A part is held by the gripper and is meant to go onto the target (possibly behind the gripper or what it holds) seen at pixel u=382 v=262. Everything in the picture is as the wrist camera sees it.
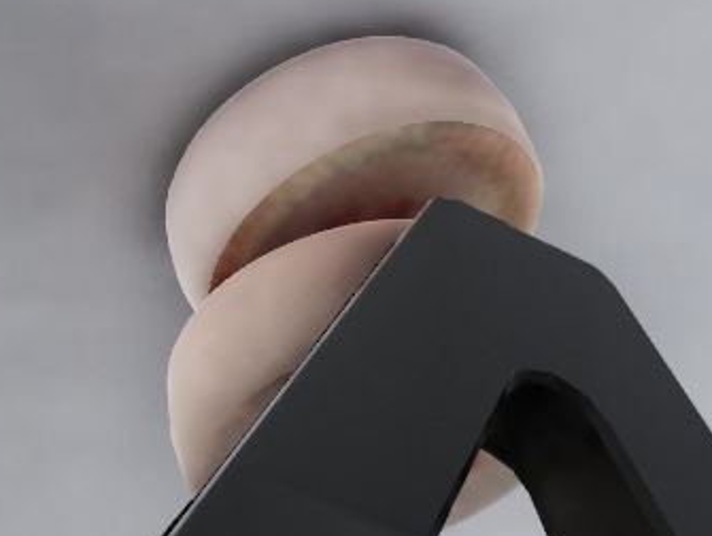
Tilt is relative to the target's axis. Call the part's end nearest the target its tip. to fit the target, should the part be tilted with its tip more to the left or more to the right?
left
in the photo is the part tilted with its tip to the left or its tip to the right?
right
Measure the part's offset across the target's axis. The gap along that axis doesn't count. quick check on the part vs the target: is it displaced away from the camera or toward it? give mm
away from the camera, 1.5 mm
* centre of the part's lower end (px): [351, 333]
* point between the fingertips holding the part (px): [404, 389]
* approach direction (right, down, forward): [-0.35, -0.63, 0.69]
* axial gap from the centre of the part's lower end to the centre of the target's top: 3.0 mm
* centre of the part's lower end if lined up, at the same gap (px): [399, 293]
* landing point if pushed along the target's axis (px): [335, 301]
